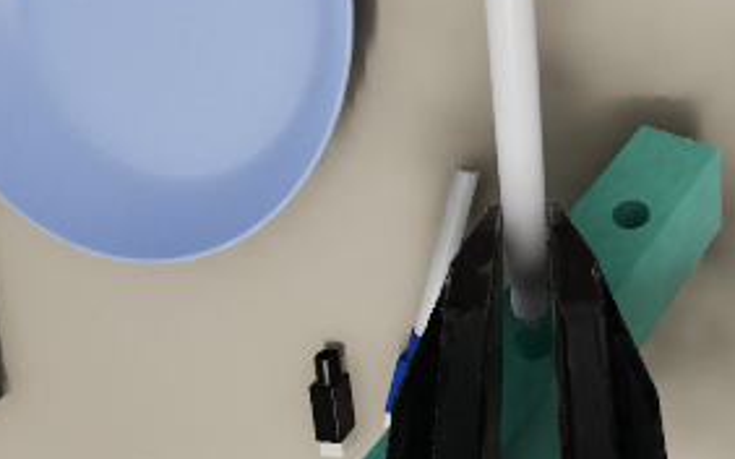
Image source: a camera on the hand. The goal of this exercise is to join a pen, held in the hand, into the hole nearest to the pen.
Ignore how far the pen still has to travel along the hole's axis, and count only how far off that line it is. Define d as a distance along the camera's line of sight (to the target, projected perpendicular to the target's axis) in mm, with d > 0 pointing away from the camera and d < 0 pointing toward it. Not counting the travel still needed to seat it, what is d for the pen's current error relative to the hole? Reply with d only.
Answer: 2
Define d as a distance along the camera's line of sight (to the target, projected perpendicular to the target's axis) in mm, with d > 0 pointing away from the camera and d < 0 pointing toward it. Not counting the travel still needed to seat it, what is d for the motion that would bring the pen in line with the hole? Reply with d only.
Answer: -2
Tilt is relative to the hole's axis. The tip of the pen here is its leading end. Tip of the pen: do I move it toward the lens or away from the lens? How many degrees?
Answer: Away from the lens, 11°
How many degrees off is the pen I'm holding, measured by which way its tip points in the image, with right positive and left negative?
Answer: -12°
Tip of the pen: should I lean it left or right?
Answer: Right.
